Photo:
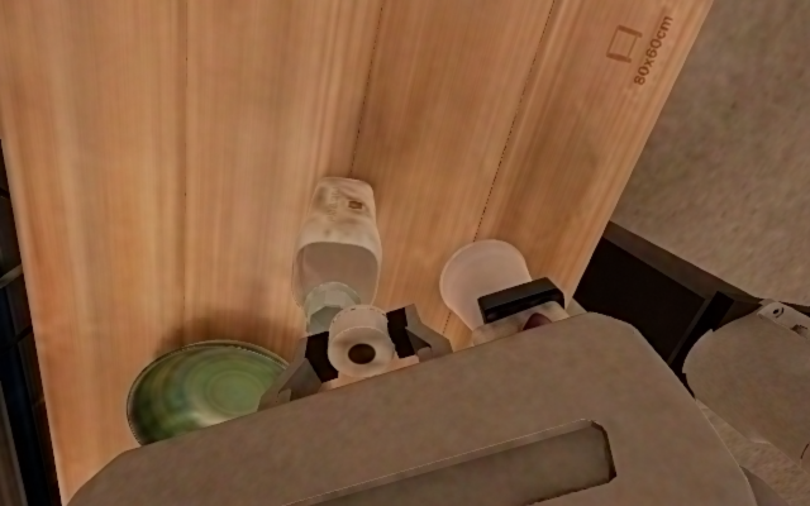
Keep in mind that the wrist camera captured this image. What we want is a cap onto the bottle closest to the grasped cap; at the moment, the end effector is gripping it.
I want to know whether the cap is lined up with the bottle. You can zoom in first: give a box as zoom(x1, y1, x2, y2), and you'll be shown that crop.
zoom(290, 260, 470, 440)
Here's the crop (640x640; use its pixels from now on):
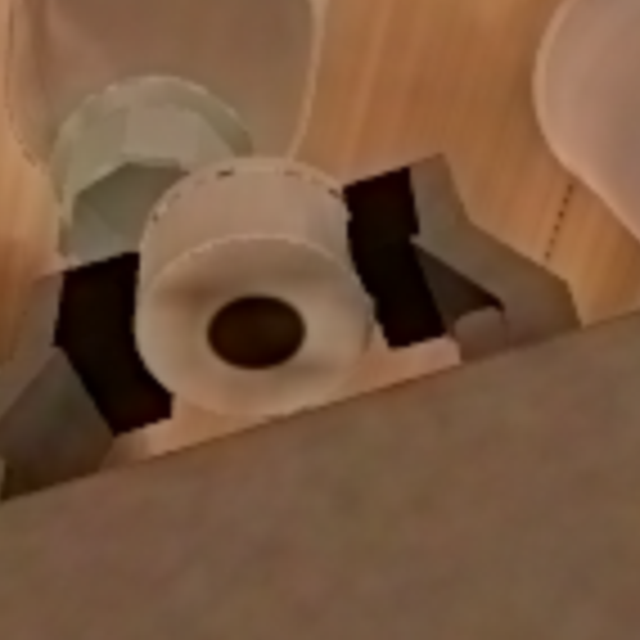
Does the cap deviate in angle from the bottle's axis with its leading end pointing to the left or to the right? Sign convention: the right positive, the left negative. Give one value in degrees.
0
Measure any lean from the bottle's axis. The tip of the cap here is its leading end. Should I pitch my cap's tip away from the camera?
Yes.
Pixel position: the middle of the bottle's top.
(147, 229)
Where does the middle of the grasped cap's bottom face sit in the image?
(256, 244)
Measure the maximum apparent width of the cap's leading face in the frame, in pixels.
225 px
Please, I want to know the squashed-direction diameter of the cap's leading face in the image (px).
174 px
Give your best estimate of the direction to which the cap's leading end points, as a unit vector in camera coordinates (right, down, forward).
[-0.11, -0.48, 0.87]
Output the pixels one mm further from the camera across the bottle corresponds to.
5.8
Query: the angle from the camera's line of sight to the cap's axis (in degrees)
40°
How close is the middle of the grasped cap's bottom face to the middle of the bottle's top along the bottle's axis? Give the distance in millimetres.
4.4 mm
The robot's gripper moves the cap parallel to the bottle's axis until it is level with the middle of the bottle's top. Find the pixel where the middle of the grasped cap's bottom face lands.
(255, 226)
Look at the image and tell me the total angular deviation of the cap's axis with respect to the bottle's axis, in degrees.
4°
